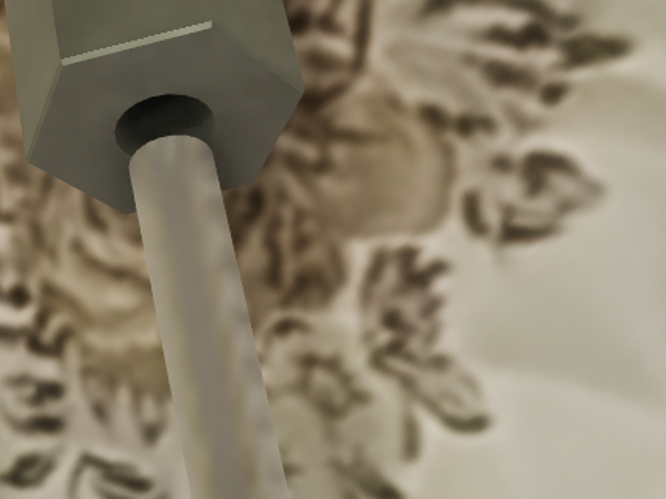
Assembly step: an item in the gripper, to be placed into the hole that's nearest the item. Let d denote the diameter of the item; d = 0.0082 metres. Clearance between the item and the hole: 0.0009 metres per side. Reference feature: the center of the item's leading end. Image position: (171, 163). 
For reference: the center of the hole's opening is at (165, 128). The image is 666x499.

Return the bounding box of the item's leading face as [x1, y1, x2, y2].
[129, 135, 212, 190]

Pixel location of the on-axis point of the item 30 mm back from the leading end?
(226, 433)

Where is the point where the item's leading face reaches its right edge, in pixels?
(213, 155)

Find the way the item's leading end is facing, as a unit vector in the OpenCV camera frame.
[-0.18, -0.87, 0.45]

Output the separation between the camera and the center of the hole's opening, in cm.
14.7 cm

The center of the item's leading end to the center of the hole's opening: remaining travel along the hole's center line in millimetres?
5.8 mm

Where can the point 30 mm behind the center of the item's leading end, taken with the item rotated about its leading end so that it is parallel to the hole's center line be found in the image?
(222, 434)

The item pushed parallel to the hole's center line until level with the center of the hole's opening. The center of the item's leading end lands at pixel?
(162, 117)

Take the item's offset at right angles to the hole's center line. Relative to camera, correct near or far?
Far

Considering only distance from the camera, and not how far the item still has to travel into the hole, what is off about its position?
It is too close to the camera

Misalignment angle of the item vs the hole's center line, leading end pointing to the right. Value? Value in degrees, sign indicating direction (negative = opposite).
-1

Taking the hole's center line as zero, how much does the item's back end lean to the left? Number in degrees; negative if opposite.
-1
